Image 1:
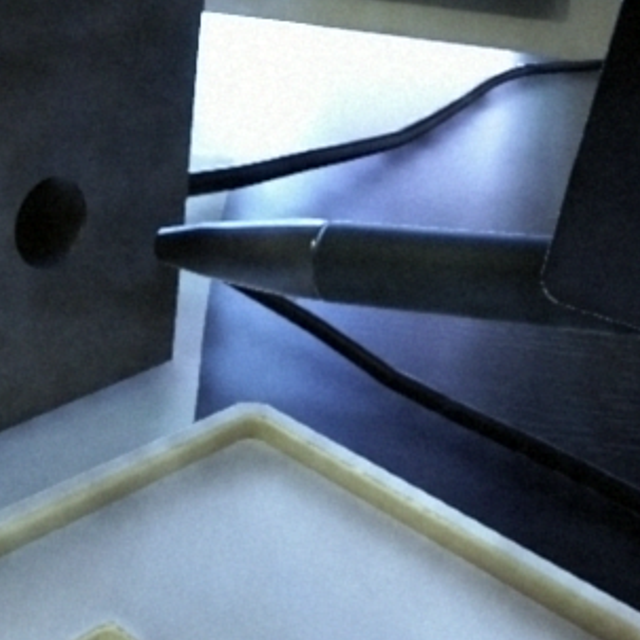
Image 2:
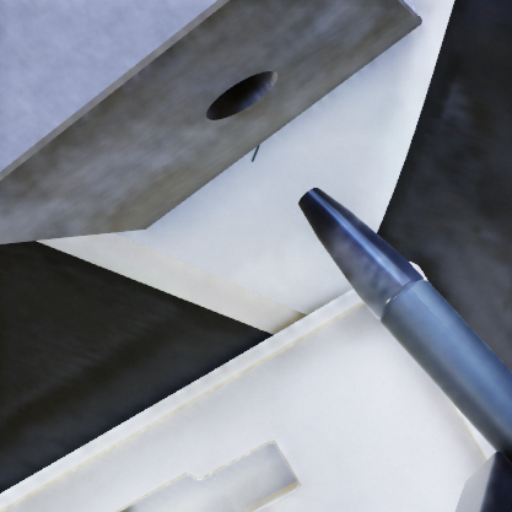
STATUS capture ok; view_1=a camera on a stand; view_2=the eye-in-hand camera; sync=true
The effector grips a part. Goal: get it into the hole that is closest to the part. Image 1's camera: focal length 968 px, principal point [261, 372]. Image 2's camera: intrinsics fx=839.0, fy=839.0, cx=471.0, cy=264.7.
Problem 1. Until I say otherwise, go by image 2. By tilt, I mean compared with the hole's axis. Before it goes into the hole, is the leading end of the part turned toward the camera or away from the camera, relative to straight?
away
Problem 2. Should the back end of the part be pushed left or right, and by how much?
Left, 7.6°
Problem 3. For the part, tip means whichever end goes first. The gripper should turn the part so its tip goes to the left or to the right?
So the tip goes to the right.
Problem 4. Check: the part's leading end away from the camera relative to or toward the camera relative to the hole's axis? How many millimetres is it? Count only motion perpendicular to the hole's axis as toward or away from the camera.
Toward, 2.6 mm
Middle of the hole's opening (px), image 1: [52, 223]
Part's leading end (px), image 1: [162, 246]
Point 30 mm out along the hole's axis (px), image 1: [228, 294]
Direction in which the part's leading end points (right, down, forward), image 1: [-0.90, -0.14, 0.41]
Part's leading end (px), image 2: [308, 196]
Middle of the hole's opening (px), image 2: [242, 96]
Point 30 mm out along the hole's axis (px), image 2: [352, 257]
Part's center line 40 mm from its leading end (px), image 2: [488, 393]
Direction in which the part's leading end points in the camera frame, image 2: [-0.67, -0.71, 0.19]
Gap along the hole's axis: 19.0 mm
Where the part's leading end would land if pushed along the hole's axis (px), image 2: [237, 92]
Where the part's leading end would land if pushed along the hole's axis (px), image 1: [55, 204]
